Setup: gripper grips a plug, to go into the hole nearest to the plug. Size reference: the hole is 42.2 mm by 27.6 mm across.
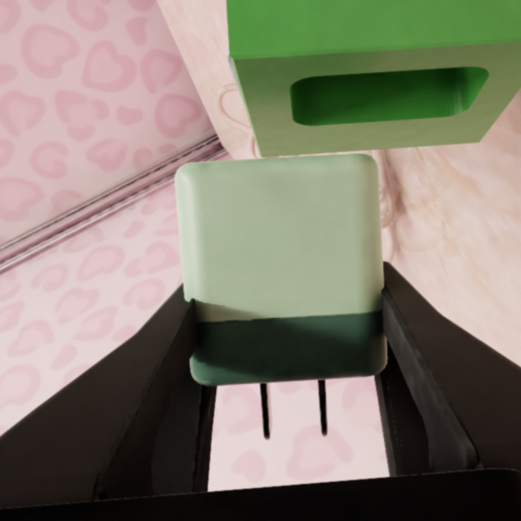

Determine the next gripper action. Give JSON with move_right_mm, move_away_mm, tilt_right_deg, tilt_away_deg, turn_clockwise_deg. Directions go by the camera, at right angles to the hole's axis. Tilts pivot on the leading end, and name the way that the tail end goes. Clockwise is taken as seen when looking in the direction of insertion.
{"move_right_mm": 24.4, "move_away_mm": 4.0, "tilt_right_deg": 2, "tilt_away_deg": -15, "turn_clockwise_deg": 2}
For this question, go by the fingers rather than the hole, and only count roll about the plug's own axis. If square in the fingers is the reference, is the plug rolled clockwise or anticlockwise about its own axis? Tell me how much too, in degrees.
Anticlockwise, 2°
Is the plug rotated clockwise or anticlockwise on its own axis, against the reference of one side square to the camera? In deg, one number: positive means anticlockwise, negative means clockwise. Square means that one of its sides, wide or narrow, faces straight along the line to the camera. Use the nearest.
4
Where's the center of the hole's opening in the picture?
[385, 98]
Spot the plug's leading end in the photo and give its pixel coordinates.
[279, 159]
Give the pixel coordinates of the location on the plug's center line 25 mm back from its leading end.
[286, 275]
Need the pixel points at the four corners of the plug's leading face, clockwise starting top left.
[170, 162], [377, 151], [368, 157], [197, 166]
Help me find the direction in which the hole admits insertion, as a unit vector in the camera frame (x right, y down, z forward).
[-0.08, -0.99, 0.14]
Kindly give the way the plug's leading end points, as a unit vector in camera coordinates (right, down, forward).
[-0.05, -0.99, -0.12]
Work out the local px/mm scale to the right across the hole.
4.5
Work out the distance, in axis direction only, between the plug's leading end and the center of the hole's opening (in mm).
13.2 mm
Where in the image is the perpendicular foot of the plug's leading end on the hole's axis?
[391, 155]
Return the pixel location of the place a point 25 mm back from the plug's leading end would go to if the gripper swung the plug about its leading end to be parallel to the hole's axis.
[287, 275]
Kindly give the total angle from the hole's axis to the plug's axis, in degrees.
15°
